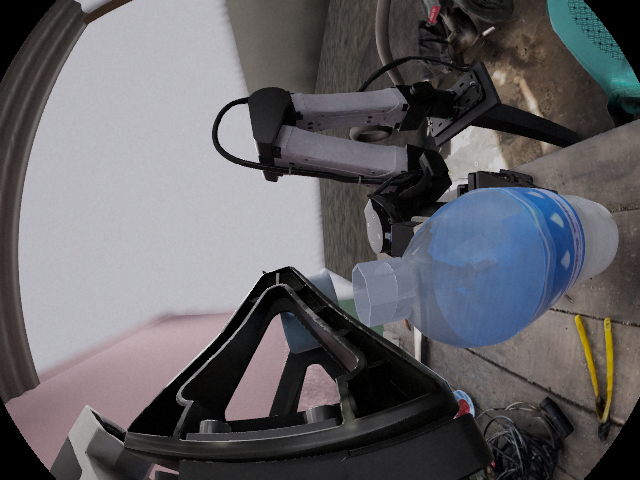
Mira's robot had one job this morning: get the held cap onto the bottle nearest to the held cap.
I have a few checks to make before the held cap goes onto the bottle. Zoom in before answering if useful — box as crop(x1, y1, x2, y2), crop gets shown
crop(250, 240, 400, 390)
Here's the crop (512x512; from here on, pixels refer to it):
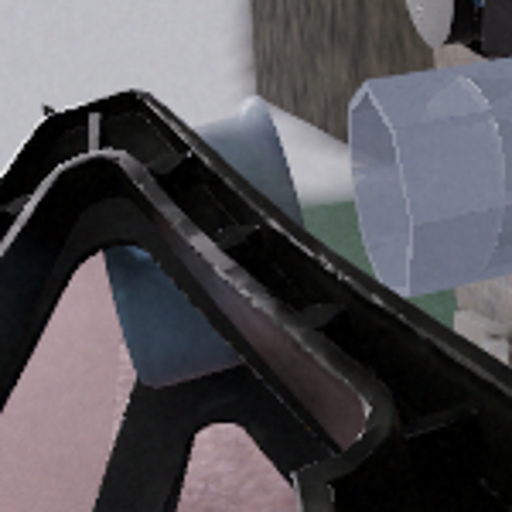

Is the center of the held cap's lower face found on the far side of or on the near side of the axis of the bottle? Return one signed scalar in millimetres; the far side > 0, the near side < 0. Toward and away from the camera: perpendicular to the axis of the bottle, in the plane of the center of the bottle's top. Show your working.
Leading end at [285, 225], bottle at [375, 192]
Gap along the axis ≈ 11.4 mm
Pushed straight on, it lands at [374, 211]
Its miss has a component of 4.0 px to the far side
Scale that way ≈ 1.88 px/mm
Offset = 4.0 / 1.88 = 2.1 mm
=> 2.1

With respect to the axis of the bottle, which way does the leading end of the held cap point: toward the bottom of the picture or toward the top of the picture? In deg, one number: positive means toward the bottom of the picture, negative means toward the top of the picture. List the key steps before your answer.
Leading end at [285, 225]
20 mm back along its center line: [126, 260]
If it were straight, that would be at [123, 245]
The difference has a component of 15.2 px toward the bottom of the picture
At about 8.09 px/mm, that's 15.2 / 8.09 = 1.9 mm
Its rear end leans asin(1.9 / 20) = 5° that way, so its leading end points toward the top of the picture
=> -5

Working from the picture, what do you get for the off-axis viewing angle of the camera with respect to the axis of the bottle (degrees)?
76

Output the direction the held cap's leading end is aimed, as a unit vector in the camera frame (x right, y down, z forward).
[0.97, -0.20, 0.12]

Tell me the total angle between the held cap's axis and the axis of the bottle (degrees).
5
